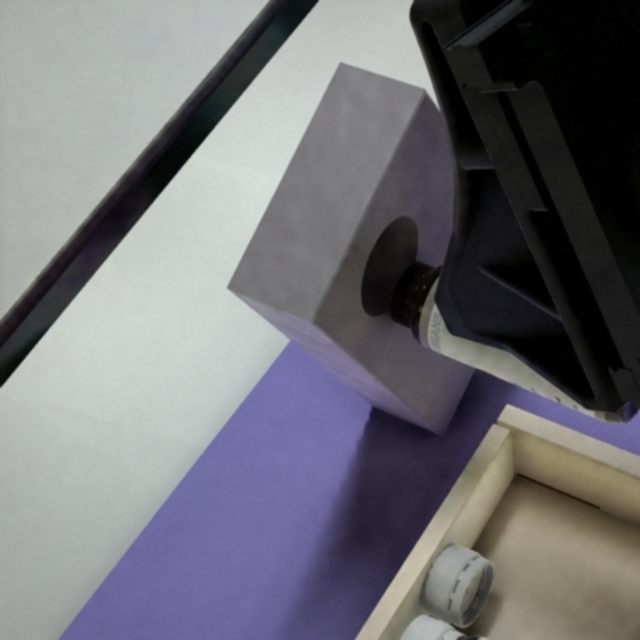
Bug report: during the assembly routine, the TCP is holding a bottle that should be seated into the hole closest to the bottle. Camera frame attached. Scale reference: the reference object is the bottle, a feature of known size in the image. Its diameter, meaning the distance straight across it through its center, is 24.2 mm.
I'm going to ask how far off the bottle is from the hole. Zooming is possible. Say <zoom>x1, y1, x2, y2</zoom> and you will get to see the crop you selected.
<zoom>260, 170, 480, 390</zoom>
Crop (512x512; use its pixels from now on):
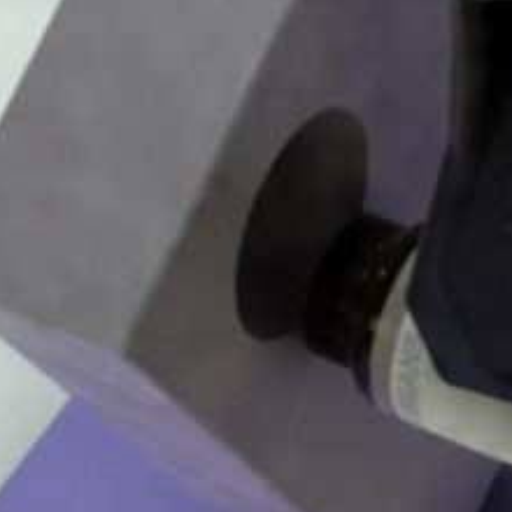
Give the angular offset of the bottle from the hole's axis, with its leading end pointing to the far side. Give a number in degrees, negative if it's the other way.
0
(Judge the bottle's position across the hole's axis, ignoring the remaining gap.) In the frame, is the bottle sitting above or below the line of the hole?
Below
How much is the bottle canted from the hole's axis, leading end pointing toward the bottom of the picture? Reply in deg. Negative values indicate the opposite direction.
-1
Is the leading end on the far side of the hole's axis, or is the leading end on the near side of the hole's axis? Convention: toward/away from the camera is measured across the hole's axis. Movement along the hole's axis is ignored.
far side
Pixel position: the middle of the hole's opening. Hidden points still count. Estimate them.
[303, 225]
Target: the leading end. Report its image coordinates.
[345, 284]
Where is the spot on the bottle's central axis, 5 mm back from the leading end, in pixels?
[381, 299]
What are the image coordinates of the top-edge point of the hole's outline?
[347, 109]
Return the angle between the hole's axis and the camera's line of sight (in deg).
65 degrees
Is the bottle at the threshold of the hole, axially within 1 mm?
no
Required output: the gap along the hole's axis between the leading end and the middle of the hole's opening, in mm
2.9 mm
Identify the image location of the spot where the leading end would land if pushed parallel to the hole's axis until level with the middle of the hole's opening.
[324, 276]
